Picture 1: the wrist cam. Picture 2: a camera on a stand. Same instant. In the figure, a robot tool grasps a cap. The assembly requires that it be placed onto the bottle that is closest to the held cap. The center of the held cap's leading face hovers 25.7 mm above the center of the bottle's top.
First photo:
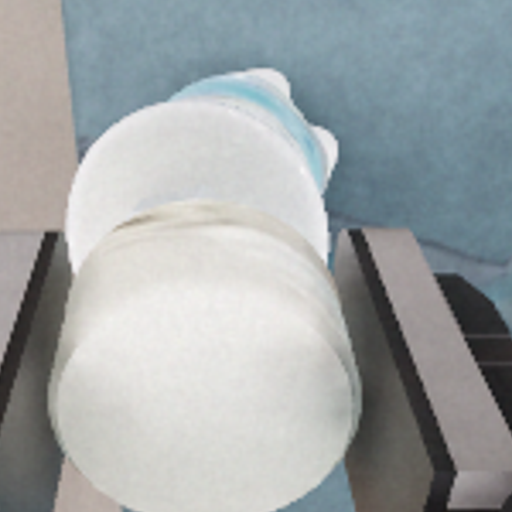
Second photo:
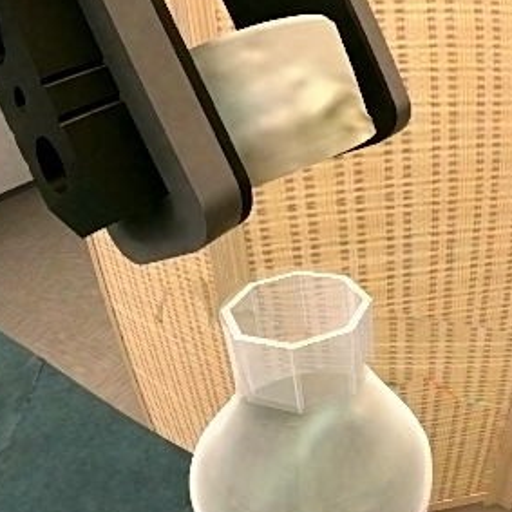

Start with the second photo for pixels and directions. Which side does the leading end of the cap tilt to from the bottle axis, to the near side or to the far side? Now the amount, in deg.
Near side, 6°
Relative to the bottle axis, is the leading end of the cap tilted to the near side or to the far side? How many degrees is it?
Near side, 6°
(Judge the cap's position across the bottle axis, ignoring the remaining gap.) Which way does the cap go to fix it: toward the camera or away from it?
Away from the camera, 5.1 mm.
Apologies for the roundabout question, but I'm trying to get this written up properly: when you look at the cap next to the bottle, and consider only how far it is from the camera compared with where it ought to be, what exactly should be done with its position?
Move it farther from the camera
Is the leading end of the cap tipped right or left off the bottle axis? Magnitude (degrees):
Right, 12°
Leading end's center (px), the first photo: (202,325)
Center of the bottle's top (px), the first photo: (182,284)
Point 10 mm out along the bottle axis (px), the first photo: (175,304)
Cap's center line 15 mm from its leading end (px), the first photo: (203,406)
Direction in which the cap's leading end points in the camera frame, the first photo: [0.03, -0.51, 0.86]
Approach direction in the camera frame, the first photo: [0.11, -0.30, 0.95]
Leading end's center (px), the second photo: (267,165)
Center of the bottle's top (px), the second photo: (295,304)
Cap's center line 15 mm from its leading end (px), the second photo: (229,66)
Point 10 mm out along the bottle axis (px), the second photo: (288,251)
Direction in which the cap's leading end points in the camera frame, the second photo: [0.33, 0.86, 0.40]
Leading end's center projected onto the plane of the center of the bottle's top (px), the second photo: (288,321)
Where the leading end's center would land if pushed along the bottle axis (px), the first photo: (213,269)
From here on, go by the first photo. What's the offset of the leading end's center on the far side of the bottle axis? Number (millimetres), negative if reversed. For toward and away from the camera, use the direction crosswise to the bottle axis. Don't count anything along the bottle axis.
-3.5
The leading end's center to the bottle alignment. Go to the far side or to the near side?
Far side
